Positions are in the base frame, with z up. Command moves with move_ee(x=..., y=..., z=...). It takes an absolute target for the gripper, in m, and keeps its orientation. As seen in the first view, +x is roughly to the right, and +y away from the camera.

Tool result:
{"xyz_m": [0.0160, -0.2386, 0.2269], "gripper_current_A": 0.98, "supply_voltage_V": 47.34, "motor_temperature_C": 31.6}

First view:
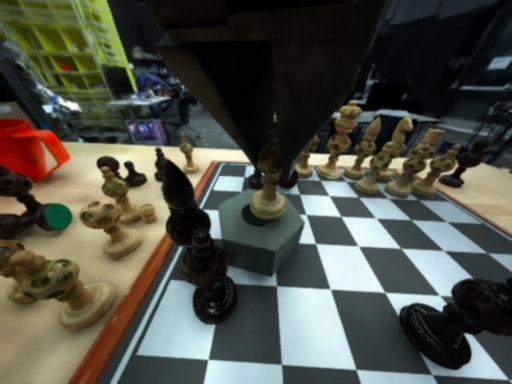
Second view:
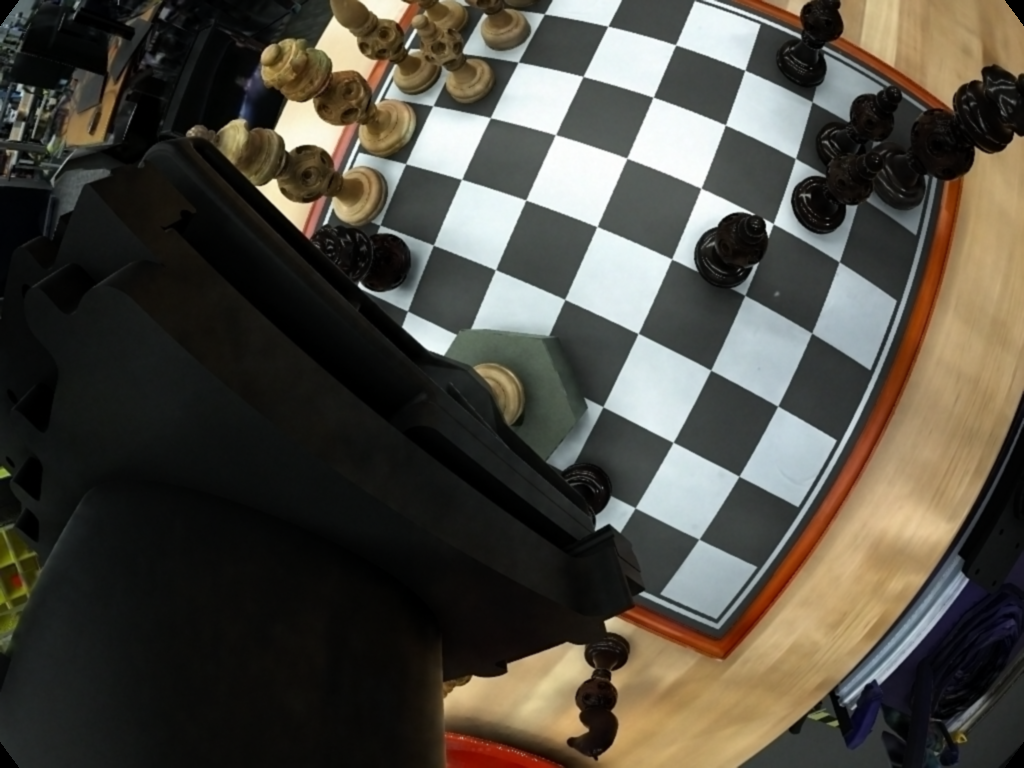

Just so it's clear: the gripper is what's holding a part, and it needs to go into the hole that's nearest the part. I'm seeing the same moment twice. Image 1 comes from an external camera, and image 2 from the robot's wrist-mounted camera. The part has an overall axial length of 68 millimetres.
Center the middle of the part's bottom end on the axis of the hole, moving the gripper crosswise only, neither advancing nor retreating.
move_ee(x=0.0092, y=-0.2387, z=0.2269)
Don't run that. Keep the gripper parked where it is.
move_ee(x=0.0160, y=-0.2386, z=0.2269)
